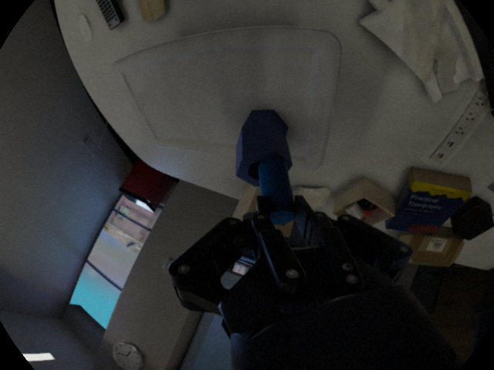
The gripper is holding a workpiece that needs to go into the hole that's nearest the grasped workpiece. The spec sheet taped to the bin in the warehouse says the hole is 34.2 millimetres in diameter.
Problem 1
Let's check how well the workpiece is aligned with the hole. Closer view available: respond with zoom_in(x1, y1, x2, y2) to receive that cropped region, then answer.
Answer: zoom_in(200, 140, 330, 270)
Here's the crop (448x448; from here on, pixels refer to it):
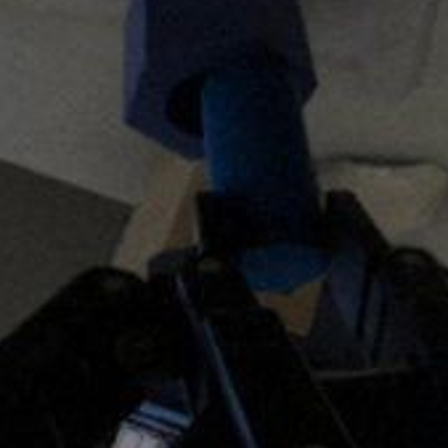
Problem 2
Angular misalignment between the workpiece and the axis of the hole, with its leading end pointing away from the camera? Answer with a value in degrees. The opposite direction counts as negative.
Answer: -1
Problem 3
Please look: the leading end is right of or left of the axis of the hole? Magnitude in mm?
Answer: Right, 10 mm
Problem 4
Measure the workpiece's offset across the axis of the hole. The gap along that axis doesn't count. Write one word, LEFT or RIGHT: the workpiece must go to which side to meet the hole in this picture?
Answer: LEFT
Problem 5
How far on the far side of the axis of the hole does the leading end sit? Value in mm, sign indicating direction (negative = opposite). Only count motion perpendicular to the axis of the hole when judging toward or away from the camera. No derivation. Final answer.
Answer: -8
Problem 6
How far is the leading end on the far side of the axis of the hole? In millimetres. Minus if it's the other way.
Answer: -8
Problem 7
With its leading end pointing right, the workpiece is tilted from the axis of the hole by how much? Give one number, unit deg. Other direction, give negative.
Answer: 0
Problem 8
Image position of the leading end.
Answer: (248, 90)
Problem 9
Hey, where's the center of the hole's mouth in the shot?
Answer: (219, 105)
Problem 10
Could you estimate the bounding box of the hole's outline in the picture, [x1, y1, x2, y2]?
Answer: [164, 68, 273, 138]
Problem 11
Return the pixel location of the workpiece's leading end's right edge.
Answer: (296, 84)
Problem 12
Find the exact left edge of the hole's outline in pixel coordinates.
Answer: (165, 112)
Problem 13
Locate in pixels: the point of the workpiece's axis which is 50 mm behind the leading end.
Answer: (269, 239)
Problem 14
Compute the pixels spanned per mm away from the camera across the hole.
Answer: 2.0
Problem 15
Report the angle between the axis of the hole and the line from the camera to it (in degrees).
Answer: 51°
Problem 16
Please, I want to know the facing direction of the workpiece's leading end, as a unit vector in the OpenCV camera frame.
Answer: [-0.04, -0.82, 0.56]
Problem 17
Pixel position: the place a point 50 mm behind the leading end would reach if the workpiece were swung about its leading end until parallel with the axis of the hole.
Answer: (268, 237)
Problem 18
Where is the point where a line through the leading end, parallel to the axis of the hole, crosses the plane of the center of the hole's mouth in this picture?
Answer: (248, 85)
